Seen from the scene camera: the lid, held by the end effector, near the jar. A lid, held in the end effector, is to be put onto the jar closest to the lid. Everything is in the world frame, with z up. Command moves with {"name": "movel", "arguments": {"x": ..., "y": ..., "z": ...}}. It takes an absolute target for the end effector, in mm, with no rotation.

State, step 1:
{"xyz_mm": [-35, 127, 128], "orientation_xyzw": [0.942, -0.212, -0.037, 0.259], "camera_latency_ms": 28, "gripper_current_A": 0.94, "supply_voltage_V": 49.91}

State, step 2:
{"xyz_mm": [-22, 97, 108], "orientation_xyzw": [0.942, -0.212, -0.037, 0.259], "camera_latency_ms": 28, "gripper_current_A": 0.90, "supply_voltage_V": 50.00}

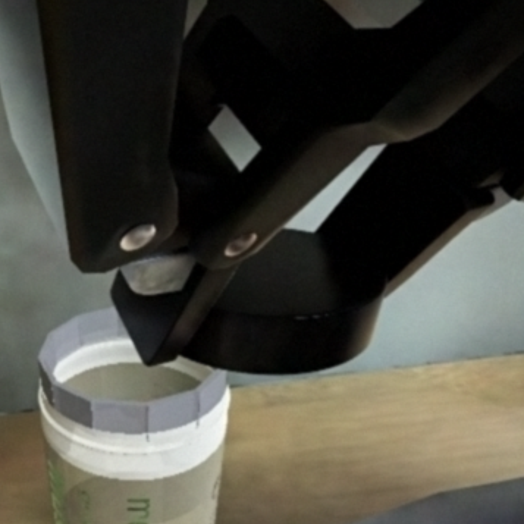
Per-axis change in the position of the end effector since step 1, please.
[13, -30, -20]
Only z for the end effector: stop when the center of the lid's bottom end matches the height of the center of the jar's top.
{"name": "movel", "arguments": {"x": -22, "y": 97, "z": 104}}
